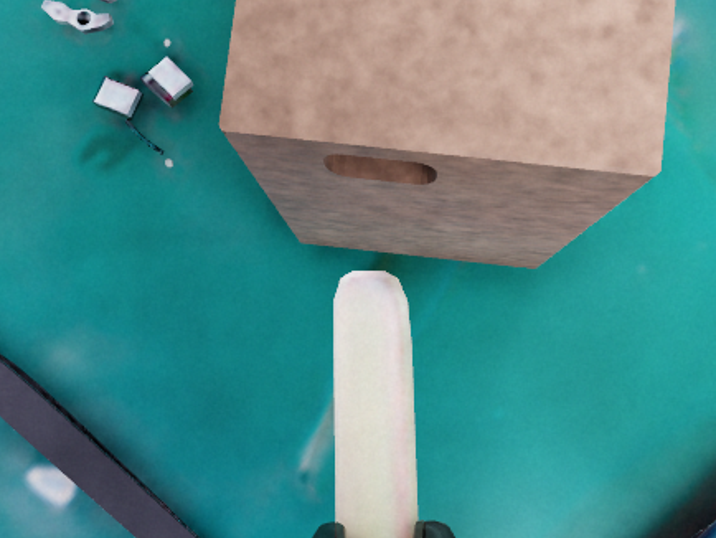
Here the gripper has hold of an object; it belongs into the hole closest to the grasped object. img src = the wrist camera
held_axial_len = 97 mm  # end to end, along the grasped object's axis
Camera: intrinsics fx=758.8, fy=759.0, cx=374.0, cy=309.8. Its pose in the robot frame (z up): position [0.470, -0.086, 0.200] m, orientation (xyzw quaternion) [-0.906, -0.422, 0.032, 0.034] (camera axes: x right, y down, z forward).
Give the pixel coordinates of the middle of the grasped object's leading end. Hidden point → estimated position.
(369, 271)
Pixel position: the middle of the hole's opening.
(380, 170)
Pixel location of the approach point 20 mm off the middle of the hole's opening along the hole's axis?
(363, 317)
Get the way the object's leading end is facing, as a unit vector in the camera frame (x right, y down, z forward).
[-0.02, -1.00, 0.07]
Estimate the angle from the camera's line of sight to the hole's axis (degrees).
75
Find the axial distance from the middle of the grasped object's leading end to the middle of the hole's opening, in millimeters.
13.7
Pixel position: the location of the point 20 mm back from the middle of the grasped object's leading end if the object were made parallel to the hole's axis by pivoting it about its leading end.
(351, 421)
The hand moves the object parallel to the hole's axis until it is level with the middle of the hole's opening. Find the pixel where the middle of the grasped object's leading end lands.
(381, 171)
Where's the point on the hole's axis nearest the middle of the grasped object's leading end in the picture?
(368, 270)
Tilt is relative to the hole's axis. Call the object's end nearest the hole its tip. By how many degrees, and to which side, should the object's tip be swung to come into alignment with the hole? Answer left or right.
8 degrees, right
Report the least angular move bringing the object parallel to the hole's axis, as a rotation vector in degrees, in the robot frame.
[-1, -1, -8]
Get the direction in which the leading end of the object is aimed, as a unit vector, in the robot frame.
[-0.78, 0.63, 0.02]
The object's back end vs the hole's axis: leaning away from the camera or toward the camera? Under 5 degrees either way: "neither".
neither
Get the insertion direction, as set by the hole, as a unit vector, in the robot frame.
[-0.69, 0.73, 0.00]
